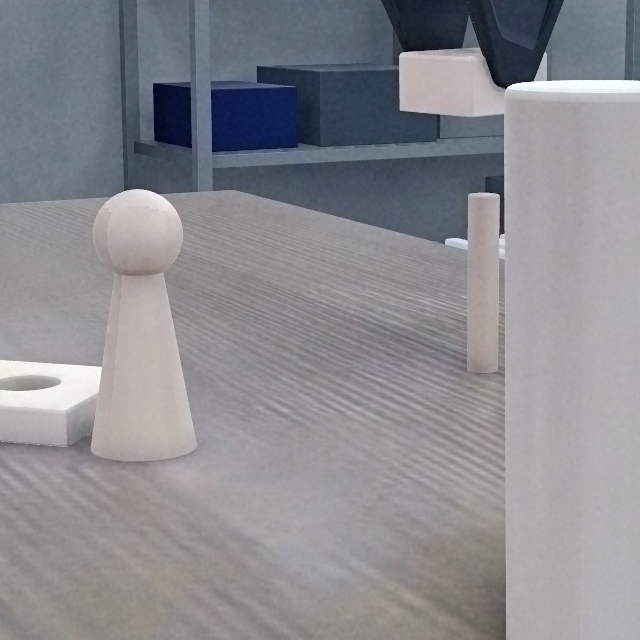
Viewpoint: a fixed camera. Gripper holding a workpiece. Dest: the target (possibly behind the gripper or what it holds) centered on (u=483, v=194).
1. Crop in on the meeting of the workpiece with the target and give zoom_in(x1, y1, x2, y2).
zoom_in(340, 40, 590, 290)
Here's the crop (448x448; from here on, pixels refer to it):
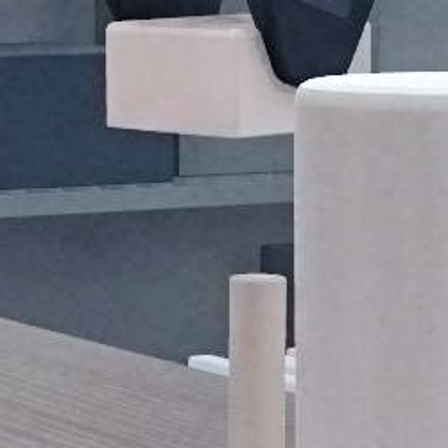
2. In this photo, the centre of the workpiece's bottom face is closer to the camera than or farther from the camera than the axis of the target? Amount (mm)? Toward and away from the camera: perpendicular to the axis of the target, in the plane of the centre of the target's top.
Unclear from this view: somewhere between 3.0 mm closer and 7.0 mm farther. I'd look again from closer, or from another side.
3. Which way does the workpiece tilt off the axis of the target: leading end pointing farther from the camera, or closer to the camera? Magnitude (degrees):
farther, 1°
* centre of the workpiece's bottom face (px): (238, 125)
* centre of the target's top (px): (257, 276)
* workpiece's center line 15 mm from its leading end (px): (238, 25)
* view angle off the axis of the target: 83°
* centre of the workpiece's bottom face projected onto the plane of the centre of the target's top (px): (237, 277)
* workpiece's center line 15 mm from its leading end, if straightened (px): (239, 25)
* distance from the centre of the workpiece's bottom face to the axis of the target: 3.4 mm
